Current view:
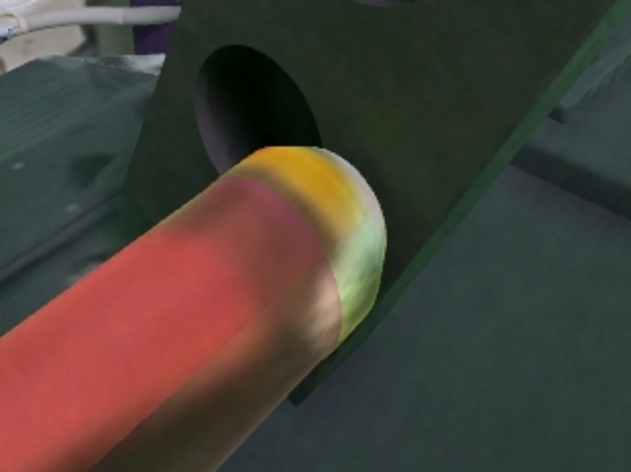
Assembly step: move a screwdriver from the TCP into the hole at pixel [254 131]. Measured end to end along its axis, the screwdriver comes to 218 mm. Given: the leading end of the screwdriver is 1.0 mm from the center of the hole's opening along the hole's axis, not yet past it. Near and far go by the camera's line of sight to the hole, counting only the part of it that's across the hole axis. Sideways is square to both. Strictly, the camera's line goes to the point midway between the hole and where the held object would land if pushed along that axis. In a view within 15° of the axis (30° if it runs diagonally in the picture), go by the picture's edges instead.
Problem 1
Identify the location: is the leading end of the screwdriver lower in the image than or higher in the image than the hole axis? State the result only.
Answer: Lower
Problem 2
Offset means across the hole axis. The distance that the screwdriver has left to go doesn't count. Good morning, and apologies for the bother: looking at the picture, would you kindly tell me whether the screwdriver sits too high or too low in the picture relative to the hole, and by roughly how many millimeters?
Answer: Too low, by 17.0 mm
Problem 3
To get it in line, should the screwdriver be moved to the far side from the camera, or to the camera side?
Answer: To the far side from the camera, 7.9 mm.
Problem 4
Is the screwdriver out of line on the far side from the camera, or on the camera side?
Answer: On the camera side, 7.9 mm.
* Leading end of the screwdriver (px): x=333, y=209
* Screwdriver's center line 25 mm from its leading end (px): x=221, y=300
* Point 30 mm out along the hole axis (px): x=116, y=218
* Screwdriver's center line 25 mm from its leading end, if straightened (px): x=220, y=297
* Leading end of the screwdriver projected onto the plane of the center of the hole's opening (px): x=337, y=206
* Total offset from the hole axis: 18.8 mm
